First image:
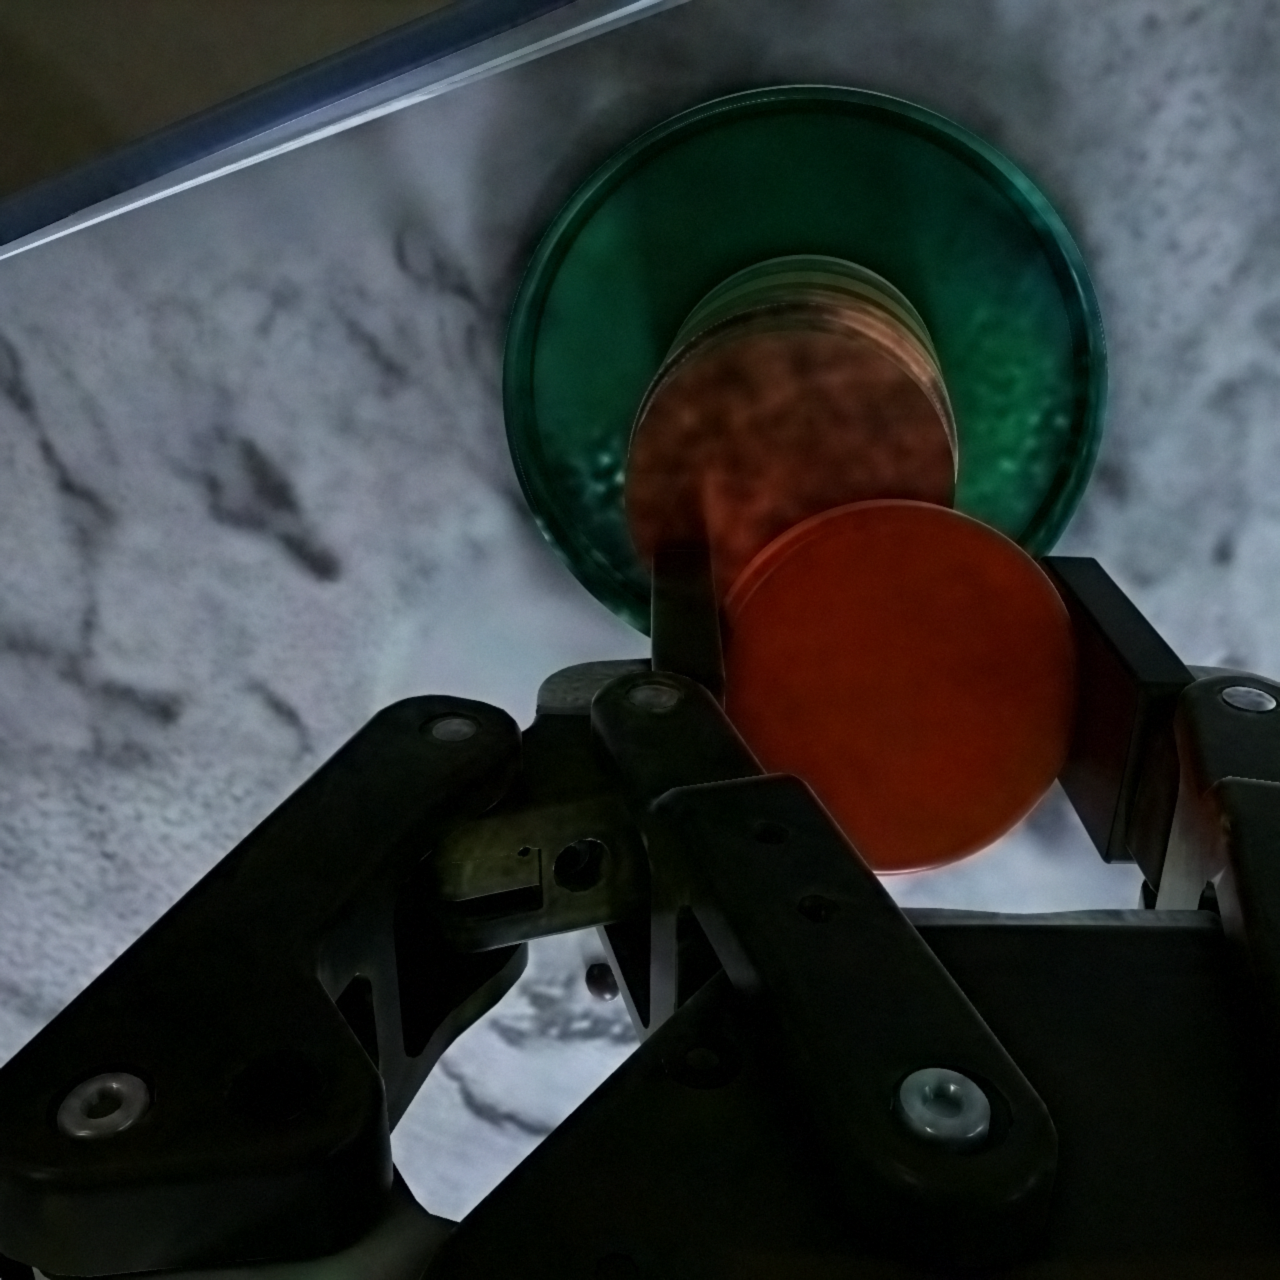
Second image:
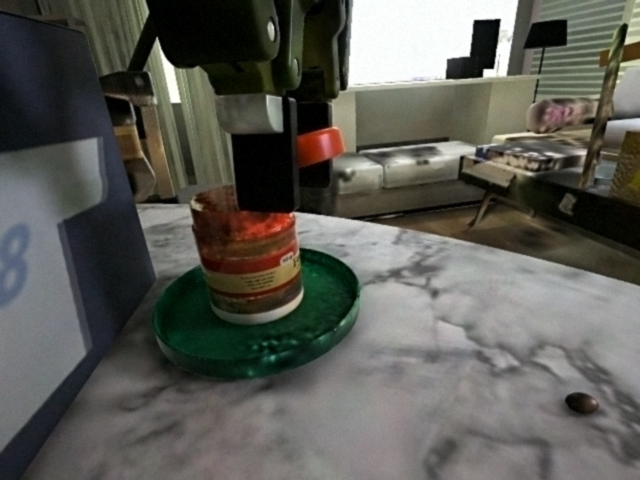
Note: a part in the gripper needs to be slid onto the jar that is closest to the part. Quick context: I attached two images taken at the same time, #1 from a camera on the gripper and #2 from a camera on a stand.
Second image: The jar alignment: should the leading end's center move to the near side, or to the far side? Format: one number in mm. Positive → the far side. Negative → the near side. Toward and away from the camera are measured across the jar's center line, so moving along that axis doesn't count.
-3.1
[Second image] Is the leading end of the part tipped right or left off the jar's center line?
Right
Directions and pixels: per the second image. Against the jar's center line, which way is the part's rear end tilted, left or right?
Left
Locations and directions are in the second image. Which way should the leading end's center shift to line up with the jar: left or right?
Left
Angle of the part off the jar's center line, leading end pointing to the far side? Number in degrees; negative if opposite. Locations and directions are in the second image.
-10.9
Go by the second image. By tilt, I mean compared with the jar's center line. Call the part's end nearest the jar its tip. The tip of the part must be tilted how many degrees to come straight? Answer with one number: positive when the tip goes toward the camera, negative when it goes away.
-10.9°
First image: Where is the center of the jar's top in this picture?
(786, 495)
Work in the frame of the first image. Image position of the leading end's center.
(880, 679)
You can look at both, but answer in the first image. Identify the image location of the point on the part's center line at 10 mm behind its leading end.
(896, 699)
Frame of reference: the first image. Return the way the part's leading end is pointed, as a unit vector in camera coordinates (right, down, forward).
[0.01, -0.19, 0.98]
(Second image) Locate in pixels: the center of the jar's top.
(239, 195)
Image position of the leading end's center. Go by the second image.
(294, 166)
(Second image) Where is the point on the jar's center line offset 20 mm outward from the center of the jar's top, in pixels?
(231, 144)
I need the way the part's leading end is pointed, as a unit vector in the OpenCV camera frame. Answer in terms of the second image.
[0.27, 0.93, 0.26]
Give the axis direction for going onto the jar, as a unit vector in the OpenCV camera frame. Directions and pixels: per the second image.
[0.05, 0.91, 0.41]
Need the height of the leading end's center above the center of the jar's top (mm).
8.8
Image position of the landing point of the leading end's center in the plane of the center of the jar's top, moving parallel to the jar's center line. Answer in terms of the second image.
(295, 187)
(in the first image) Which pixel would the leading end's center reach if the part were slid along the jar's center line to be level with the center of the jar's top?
(876, 647)
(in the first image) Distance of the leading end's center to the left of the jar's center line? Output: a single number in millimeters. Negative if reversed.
-9.6
